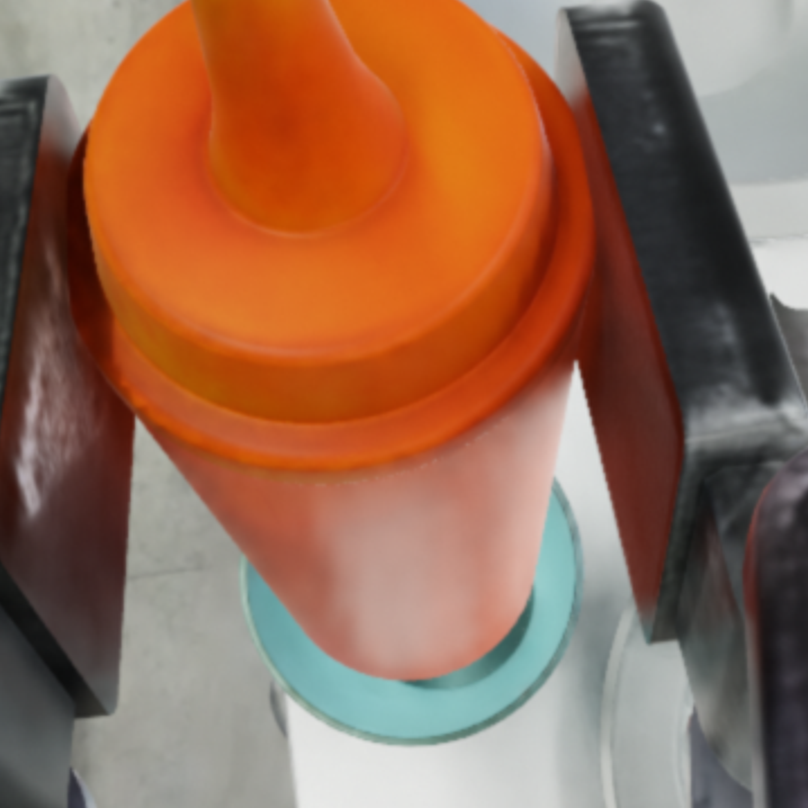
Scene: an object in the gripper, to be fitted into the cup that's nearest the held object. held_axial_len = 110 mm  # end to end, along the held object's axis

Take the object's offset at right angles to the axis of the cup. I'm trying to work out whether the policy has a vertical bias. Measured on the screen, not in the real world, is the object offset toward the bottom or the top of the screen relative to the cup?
Top
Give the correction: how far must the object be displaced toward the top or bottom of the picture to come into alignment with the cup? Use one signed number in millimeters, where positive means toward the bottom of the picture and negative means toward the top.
+2 mm
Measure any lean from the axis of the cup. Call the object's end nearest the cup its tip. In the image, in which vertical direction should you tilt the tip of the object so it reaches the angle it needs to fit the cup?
Up
